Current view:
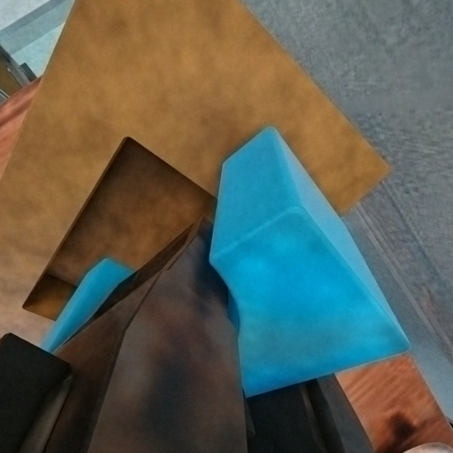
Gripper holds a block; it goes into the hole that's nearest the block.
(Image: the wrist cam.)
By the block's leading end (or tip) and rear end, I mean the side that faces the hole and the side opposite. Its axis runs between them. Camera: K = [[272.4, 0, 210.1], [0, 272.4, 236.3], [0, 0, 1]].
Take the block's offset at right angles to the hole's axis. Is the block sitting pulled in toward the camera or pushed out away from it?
Pulled in toward the camera, 12.1 mm.
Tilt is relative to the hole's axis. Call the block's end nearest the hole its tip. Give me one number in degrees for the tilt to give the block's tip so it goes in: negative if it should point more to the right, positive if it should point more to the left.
+9°
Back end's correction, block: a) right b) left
a
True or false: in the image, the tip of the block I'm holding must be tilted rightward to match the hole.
False
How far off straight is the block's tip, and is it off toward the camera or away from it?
7°, toward the camera
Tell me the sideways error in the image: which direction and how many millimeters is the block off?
Right, 21.1 mm
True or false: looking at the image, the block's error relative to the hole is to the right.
True
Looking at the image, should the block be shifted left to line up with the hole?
Yes
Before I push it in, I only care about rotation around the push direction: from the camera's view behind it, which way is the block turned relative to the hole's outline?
Clockwise
